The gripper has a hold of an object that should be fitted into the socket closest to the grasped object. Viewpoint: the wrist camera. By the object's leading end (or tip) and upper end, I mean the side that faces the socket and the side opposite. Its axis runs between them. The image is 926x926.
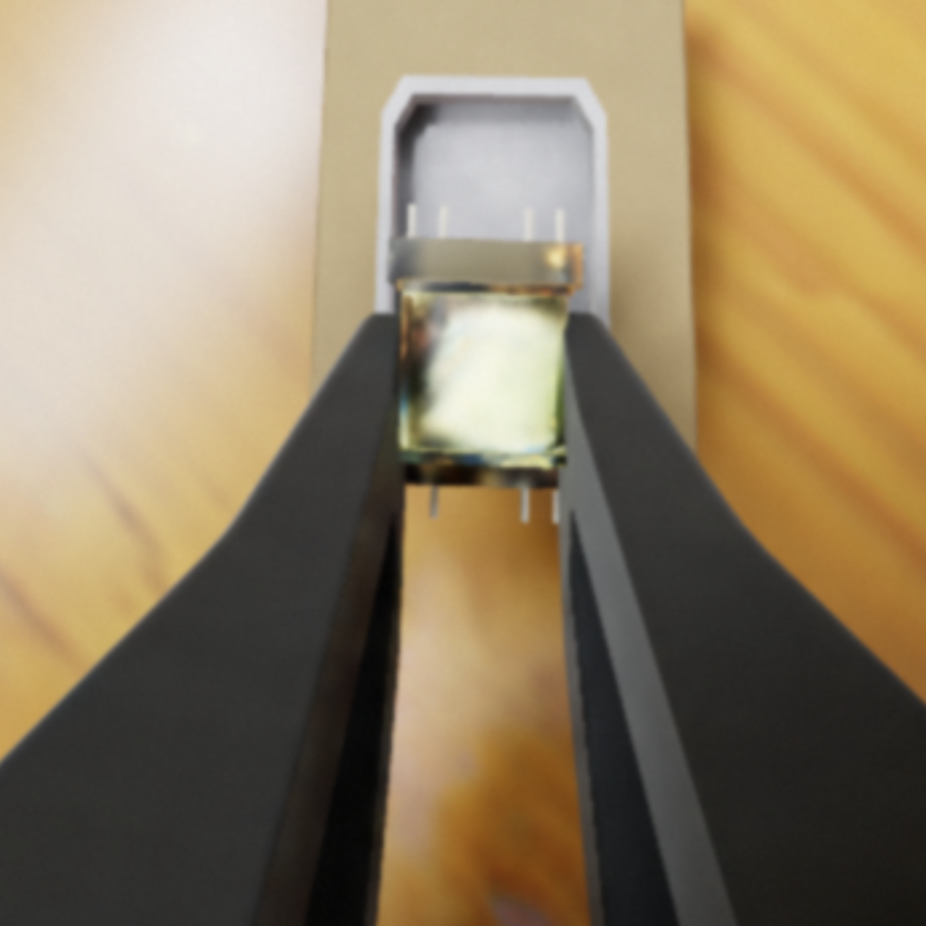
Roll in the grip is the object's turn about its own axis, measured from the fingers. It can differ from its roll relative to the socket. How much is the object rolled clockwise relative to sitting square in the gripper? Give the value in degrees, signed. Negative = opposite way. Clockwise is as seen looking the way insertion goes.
2
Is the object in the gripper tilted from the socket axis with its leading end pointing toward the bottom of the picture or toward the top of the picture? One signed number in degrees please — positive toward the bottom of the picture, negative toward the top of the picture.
-1
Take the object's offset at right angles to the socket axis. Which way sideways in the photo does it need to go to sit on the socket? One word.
right
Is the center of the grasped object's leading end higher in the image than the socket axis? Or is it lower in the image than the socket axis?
lower
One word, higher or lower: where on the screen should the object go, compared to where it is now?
higher
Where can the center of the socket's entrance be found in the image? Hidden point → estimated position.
(492, 236)
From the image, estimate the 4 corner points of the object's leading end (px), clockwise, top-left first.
(392, 205), (580, 210), (578, 518), (379, 511)
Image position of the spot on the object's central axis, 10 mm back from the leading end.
(483, 367)
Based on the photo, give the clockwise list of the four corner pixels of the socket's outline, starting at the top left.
(394, 93), (593, 95), (597, 390), (385, 386)
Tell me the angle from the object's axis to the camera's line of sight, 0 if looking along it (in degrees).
5
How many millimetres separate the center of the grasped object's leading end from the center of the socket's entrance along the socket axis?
Can't tell exactly when looking along the axis: about 10 to 25 mm. A look from the side would settle it.
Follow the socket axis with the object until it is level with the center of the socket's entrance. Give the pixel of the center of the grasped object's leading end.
(484, 343)
